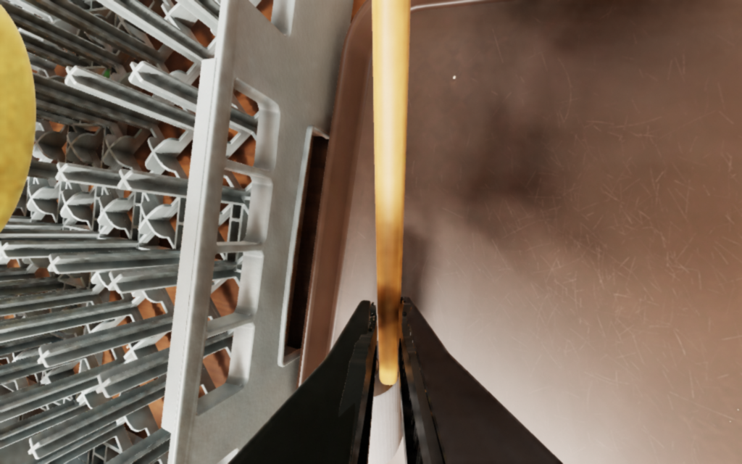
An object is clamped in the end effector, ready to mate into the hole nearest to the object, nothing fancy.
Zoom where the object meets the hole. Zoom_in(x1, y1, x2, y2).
zoom_in(330, 300, 470, 440)
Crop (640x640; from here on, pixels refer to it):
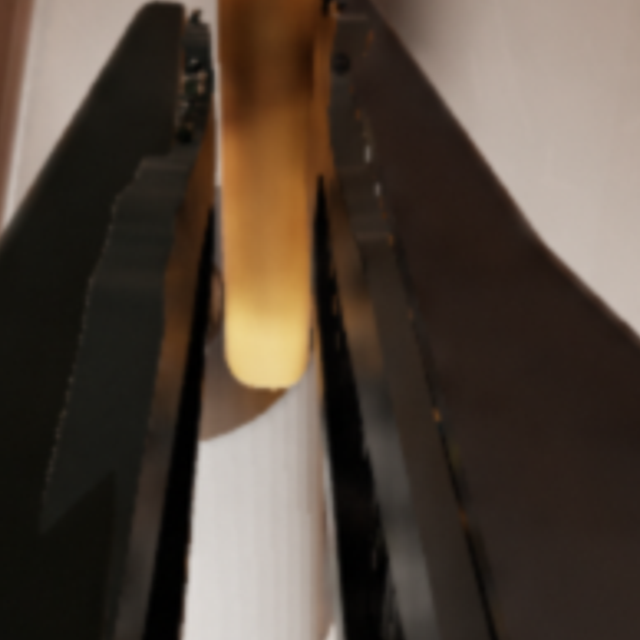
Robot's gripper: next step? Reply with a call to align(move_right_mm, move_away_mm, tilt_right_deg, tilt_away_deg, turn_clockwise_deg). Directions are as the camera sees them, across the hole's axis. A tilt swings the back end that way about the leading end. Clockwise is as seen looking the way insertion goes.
align(-8.4, 6.0, -1, 1, 0)
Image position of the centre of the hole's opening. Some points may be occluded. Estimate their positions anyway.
(167, 300)
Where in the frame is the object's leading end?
(267, 356)
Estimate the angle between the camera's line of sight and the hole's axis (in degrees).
37
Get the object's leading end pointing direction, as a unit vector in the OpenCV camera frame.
[0.02, 0.86, 0.51]
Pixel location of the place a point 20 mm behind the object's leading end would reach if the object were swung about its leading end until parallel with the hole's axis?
(263, 191)
